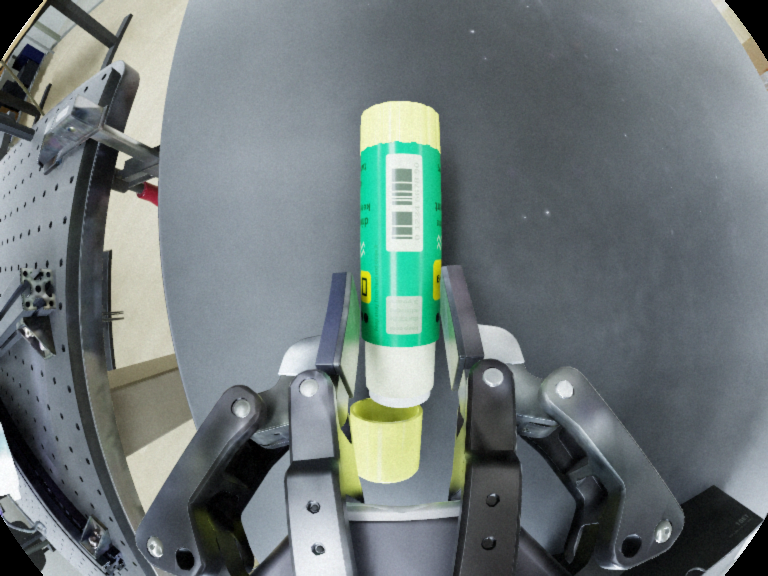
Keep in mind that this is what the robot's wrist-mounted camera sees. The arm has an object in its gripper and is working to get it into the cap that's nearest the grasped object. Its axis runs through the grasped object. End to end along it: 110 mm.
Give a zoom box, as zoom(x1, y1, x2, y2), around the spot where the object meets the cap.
zoom(250, 130, 600, 480)
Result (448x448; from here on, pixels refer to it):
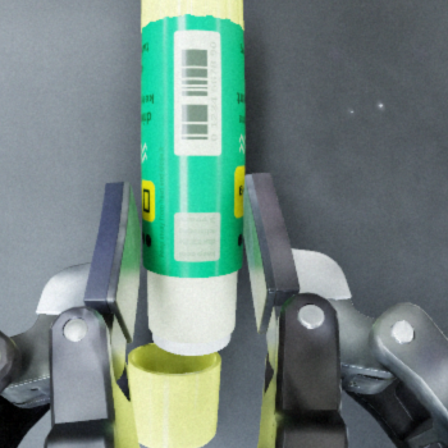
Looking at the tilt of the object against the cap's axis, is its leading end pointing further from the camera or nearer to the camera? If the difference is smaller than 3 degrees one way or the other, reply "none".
Further
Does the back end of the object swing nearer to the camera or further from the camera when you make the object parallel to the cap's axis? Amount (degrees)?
Further, 7.4 degrees
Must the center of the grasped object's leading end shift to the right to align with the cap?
No
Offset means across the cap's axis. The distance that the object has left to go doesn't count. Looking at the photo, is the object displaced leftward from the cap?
No
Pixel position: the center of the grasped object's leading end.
(191, 337)
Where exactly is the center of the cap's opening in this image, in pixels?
(174, 356)
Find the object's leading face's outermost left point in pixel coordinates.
(152, 337)
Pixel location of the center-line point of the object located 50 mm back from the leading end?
(193, 179)
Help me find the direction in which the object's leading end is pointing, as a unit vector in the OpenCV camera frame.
[0.00, 0.99, 0.12]
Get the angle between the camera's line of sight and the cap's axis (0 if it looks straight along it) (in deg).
67.8 degrees
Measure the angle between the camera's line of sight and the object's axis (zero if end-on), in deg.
63.1 degrees
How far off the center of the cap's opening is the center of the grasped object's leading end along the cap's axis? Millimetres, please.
8 mm
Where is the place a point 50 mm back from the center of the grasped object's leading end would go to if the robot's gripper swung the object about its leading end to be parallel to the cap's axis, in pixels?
(194, 179)
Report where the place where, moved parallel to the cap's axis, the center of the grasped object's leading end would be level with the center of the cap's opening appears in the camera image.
(190, 360)
